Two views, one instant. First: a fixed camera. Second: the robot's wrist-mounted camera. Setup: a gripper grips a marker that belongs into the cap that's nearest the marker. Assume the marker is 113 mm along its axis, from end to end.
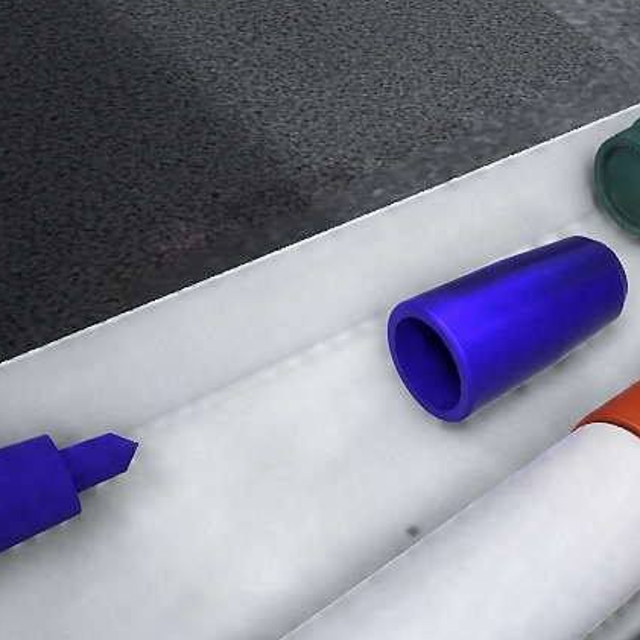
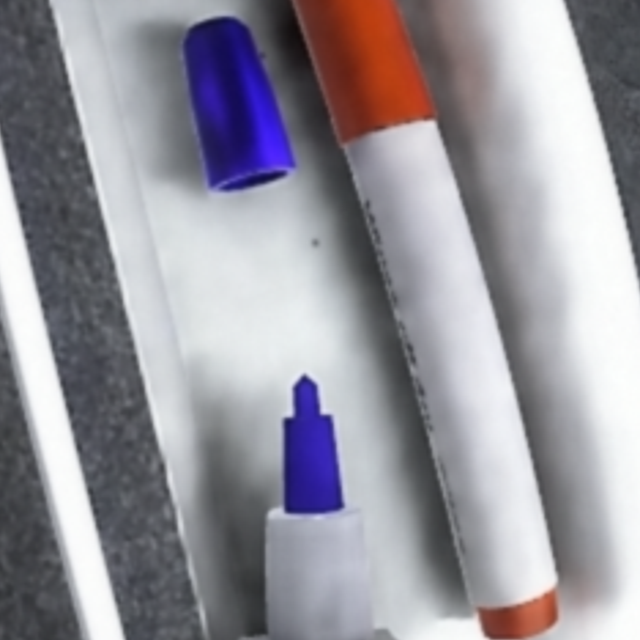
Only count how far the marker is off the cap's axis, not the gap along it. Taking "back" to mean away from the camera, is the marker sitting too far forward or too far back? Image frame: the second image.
too far forward

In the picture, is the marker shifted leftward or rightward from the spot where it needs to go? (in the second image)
It's shifted rightward.

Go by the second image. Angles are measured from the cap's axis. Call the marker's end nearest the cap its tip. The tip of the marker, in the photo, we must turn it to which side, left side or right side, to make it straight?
left

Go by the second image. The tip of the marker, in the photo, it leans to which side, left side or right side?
right
